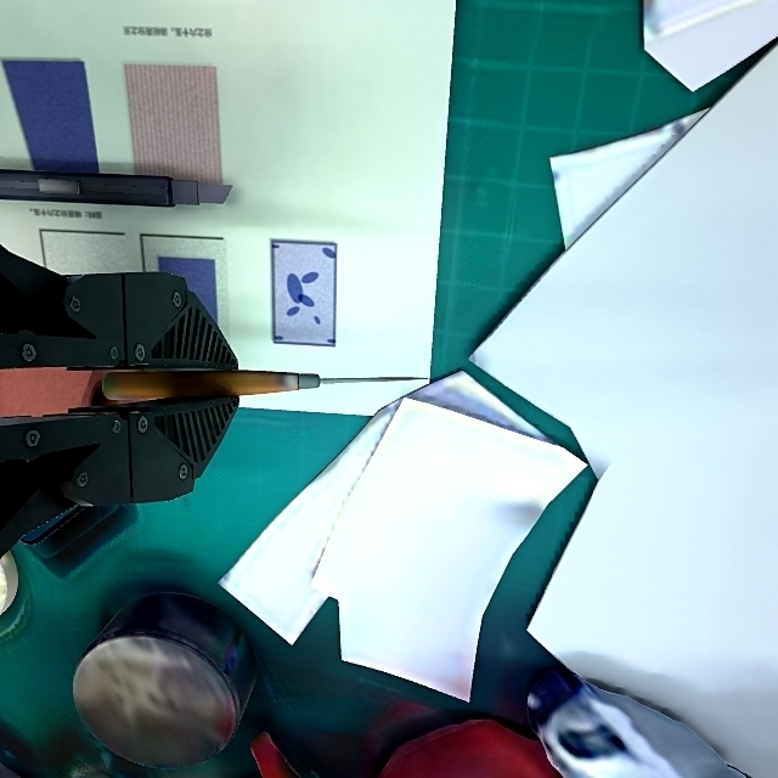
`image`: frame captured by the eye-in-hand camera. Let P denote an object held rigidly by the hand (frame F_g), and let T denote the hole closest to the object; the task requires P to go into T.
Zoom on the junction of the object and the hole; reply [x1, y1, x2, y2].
[40, 310, 200, 470]
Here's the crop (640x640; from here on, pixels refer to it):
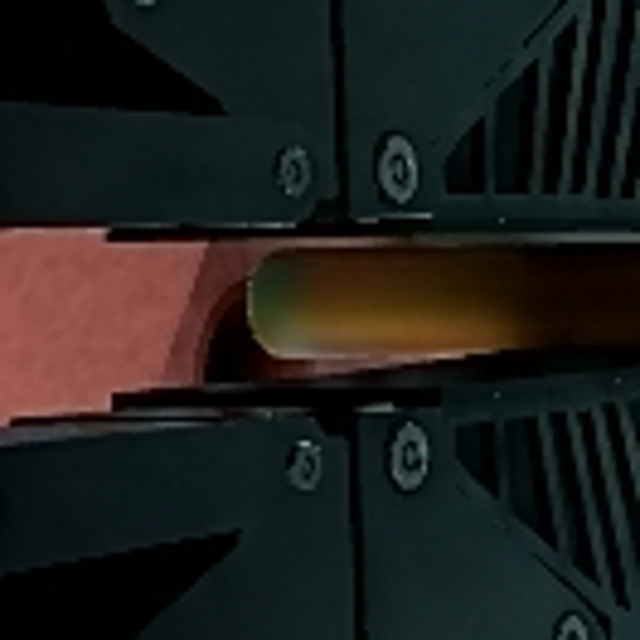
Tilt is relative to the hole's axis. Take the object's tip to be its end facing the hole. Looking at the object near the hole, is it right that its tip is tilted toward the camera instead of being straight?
Yes
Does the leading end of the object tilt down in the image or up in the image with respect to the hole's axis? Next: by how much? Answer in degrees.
down, 4°
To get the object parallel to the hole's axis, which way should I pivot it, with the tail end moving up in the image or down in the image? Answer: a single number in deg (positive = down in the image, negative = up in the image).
+4
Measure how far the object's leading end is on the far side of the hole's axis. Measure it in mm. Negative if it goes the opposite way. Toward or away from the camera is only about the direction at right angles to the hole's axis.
-3.7
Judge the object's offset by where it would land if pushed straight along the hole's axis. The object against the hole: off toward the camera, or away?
toward the camera
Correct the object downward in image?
Yes
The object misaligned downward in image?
No
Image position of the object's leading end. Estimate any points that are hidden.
(268, 303)
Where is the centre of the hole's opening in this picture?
(256, 371)
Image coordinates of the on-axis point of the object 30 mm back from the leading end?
(570, 296)
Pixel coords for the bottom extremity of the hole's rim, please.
(250, 453)
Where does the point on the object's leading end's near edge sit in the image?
(240, 300)
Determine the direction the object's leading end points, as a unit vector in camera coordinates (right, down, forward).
[-1.00, 0.02, -0.05]
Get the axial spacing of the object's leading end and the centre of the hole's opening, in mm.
3.1 mm
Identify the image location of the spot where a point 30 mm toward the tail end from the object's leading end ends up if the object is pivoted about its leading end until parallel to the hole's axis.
(556, 317)
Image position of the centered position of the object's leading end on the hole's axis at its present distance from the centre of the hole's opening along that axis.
(285, 373)
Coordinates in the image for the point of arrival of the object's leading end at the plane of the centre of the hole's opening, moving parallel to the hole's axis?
(239, 302)
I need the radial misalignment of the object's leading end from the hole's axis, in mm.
7.9 mm
